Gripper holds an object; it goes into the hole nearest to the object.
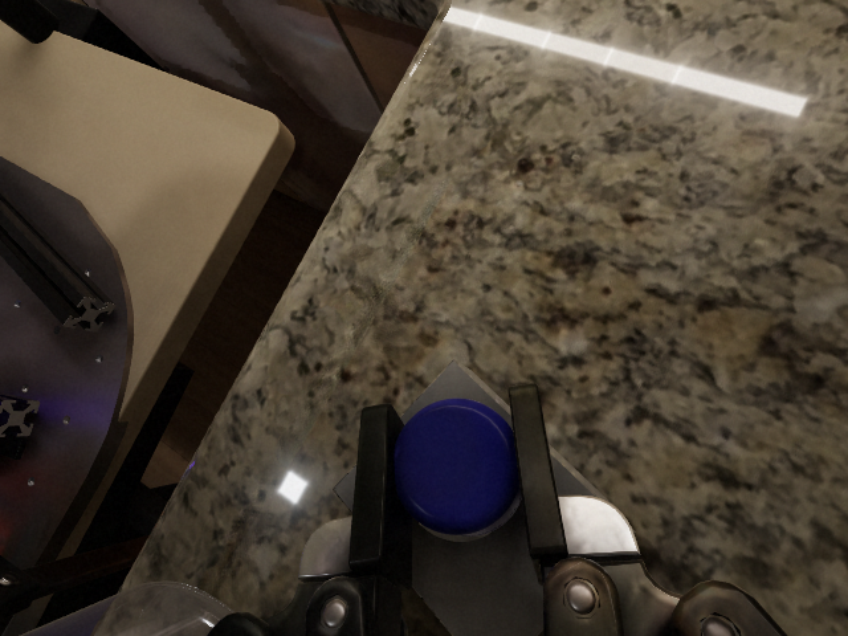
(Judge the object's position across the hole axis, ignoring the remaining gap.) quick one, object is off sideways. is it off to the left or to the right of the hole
to the right
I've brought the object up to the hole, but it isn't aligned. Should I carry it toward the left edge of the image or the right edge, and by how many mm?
The left edge, 4 mm
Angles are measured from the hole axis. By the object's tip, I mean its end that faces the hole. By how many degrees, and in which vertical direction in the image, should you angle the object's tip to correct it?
14° up
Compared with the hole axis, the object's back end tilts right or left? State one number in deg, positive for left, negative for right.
0
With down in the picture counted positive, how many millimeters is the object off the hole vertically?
-2 mm
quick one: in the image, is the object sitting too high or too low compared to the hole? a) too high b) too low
a
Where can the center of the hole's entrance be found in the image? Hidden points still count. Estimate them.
(456, 478)
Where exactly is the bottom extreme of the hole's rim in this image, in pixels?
(457, 541)
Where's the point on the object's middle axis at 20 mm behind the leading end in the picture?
(454, 461)
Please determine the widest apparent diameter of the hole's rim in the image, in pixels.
123 px
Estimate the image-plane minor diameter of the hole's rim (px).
114 px
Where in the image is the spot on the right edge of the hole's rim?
(515, 480)
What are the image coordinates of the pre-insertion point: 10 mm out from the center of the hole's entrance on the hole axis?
(449, 483)
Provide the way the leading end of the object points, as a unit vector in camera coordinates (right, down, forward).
[0.24, 0.44, 0.87]
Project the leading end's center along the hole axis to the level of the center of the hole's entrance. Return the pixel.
(471, 471)
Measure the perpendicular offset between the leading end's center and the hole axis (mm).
5 mm
